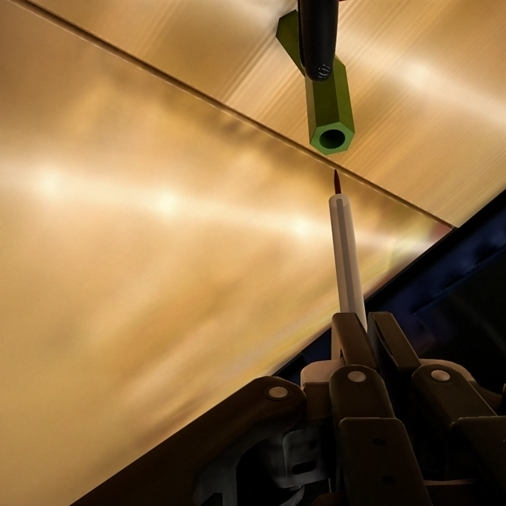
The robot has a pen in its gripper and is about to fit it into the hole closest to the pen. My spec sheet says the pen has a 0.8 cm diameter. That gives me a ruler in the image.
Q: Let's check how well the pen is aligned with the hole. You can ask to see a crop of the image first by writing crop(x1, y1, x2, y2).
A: crop(270, 100, 400, 230)
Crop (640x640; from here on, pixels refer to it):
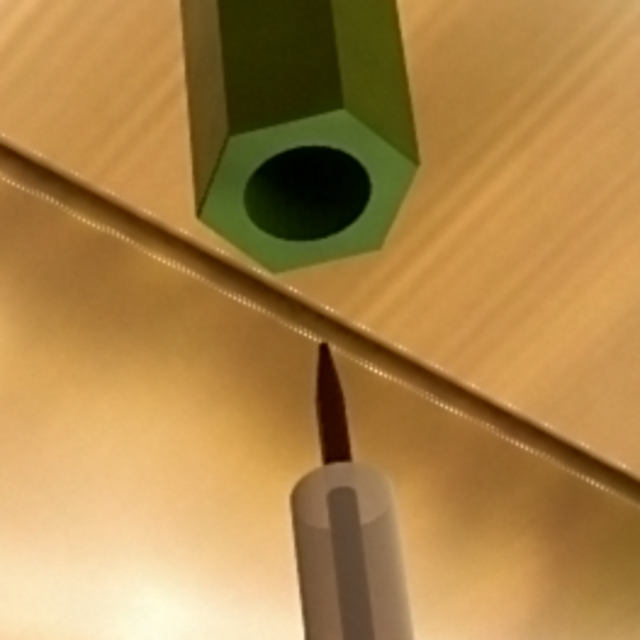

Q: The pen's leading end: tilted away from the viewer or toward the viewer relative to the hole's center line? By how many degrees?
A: toward, 0.8 degrees

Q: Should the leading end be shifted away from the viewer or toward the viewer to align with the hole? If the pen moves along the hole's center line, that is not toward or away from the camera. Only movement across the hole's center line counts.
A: toward

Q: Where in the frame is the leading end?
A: (323, 345)

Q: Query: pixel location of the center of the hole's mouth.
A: (307, 194)

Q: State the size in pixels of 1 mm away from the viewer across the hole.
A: 9.0

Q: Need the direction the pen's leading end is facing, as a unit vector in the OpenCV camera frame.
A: [0.00, -0.82, 0.58]

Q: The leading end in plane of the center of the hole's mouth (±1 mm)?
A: no

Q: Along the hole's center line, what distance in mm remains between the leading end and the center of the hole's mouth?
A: 14.1 mm

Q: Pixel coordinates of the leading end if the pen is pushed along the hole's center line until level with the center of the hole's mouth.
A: (310, 224)
